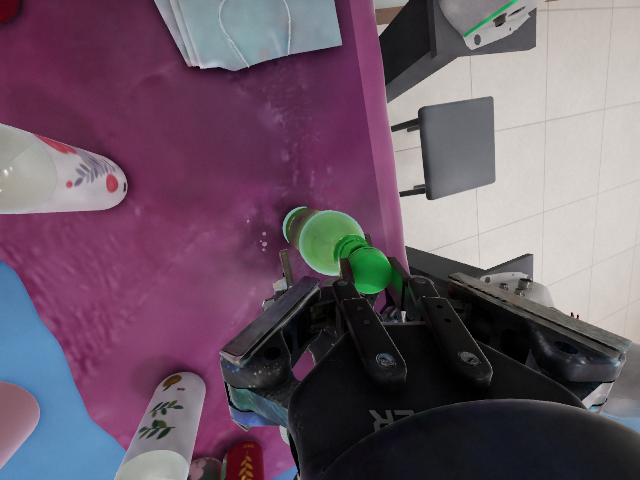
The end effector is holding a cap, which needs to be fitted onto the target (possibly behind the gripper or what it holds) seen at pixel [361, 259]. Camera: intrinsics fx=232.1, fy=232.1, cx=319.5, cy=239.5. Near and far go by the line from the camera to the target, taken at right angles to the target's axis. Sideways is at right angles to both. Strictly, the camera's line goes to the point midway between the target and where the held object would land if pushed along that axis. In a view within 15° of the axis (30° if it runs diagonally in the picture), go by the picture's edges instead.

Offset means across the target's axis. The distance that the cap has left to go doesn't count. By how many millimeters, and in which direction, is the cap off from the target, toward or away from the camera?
2.1 mm away from the camera

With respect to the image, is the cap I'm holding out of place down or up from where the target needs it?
down

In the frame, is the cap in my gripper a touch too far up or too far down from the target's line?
down

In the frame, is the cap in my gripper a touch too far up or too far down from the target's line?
down

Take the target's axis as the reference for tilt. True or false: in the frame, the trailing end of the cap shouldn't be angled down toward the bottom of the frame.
True

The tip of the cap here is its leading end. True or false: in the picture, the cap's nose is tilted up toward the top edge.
True

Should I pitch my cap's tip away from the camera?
No.
